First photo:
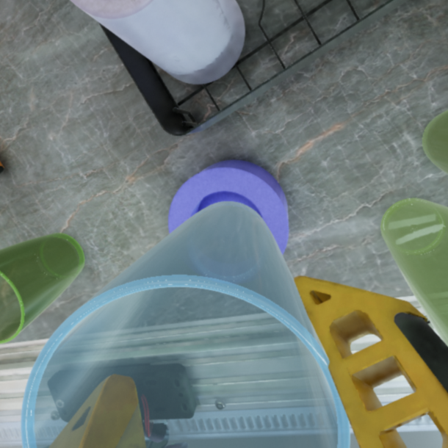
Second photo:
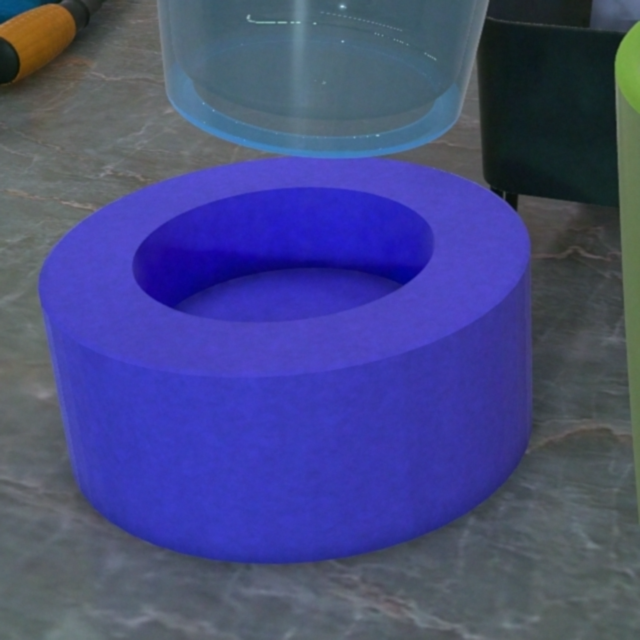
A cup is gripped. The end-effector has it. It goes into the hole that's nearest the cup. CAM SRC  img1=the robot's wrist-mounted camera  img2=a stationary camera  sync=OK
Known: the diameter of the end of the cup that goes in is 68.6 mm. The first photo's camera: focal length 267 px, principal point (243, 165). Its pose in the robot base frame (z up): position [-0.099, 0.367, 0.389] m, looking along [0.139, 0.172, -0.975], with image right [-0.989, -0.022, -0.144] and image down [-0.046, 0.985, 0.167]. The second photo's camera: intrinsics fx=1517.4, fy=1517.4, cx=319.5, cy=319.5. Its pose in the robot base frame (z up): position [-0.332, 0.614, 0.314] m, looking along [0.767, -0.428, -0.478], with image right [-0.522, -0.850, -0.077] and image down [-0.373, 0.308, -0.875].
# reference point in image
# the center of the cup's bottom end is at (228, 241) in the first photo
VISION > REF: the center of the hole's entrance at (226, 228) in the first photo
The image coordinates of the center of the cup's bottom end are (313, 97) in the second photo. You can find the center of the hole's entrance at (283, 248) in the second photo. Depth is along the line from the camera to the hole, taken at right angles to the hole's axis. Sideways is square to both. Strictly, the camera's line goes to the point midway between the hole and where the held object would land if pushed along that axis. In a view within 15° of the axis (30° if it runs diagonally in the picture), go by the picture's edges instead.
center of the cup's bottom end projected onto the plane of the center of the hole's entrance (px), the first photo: (237, 223)
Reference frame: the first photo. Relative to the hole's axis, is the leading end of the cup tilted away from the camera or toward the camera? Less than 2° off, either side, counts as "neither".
away
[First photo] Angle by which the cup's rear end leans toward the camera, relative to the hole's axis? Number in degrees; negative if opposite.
8.3
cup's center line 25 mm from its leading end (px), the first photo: (225, 254)
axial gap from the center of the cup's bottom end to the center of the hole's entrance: 38.3 mm
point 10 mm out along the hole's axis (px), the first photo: (224, 232)
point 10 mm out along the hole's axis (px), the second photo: (279, 209)
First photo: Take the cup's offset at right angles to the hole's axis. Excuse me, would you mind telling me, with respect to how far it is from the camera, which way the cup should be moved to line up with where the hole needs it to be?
Farther from the camera
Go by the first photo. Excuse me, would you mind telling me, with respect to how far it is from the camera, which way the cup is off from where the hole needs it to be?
Too near the camera
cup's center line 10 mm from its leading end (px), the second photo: (317, 54)
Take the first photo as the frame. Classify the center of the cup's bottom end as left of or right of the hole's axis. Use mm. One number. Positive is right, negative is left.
6.7
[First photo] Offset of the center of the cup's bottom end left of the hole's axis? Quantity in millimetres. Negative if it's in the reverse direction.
-6.7
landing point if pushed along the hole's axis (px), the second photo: (326, 256)
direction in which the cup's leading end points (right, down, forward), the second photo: [-0.07, 0.85, 0.52]
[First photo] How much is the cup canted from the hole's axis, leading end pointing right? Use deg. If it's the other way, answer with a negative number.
-3.7
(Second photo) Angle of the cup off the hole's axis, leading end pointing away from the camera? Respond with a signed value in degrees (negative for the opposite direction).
3.0
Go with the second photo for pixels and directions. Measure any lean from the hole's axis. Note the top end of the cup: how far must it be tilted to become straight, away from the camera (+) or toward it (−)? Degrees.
3.0°
